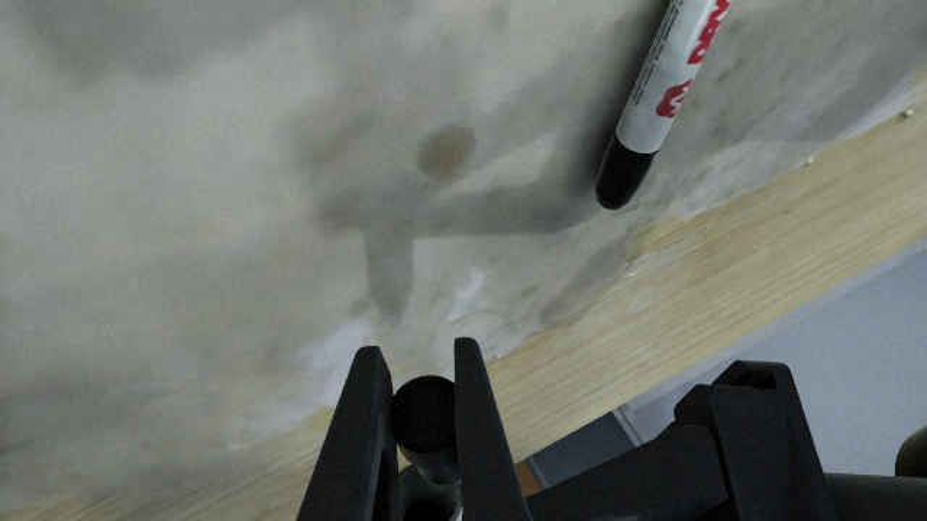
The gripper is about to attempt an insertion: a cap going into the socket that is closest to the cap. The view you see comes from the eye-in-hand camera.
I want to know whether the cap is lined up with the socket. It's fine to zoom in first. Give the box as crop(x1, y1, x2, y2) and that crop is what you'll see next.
crop(330, 281, 570, 521)
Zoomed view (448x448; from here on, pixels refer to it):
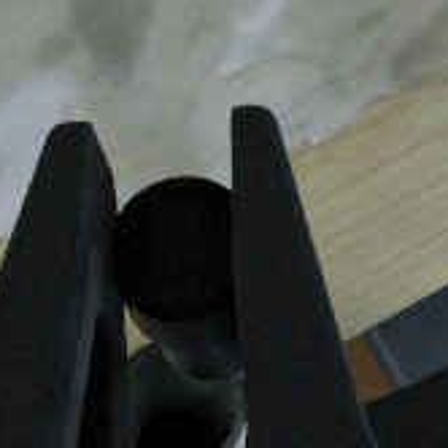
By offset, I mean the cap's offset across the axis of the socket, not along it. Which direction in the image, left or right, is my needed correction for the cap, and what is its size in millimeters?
Left, 4 mm
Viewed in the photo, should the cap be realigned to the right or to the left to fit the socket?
Left
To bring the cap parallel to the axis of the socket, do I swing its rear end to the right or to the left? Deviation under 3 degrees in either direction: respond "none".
Right
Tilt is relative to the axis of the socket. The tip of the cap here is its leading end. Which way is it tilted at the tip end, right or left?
right
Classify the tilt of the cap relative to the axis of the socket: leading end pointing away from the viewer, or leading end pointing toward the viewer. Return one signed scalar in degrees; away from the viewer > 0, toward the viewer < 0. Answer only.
+4
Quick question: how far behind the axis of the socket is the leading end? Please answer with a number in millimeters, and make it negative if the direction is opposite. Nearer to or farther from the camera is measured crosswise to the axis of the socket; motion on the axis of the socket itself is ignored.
+8
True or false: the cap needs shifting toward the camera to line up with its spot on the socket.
True
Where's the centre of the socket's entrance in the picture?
x=177, y=404
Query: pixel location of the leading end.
x=215, y=324
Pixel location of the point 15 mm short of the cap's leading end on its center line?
x=195, y=277
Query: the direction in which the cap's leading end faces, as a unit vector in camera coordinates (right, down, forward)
[0.11, 0.51, 0.85]
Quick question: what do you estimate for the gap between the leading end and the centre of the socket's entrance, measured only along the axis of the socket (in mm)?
1
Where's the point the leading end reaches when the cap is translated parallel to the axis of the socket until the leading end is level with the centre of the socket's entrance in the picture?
x=215, y=329
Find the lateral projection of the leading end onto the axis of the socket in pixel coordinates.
x=176, y=400
